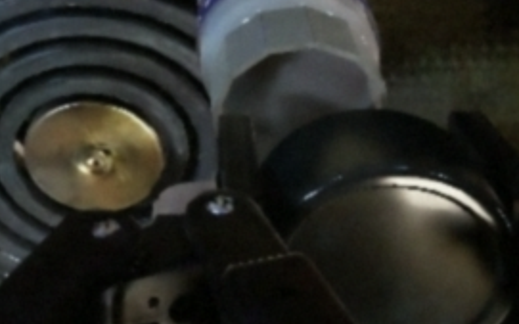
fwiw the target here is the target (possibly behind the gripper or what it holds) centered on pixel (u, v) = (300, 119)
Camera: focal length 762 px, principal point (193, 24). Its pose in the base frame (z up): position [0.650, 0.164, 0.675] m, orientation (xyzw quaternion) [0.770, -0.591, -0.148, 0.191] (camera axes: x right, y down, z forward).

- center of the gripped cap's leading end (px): (363, 206)
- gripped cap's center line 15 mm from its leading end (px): (380, 256)
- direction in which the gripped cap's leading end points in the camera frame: [0.01, -0.38, 0.93]
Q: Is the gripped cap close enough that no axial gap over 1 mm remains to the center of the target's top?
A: no
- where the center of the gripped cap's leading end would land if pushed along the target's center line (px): (342, 134)
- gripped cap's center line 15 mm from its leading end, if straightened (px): (379, 263)
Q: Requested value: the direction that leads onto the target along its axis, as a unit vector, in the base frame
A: [0.00, 0.00, -1.00]
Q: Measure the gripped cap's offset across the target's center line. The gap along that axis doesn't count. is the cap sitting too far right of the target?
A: yes
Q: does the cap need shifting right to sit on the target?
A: no
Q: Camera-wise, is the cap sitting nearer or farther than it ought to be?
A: farther
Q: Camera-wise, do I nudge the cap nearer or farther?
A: nearer
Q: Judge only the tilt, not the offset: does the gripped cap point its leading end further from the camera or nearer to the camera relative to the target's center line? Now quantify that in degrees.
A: 6° further
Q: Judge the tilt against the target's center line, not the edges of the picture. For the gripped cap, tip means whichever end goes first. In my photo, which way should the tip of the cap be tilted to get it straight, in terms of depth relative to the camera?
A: Toward the camera
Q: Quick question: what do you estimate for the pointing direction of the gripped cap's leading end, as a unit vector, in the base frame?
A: [-0.10, -0.04, -0.99]
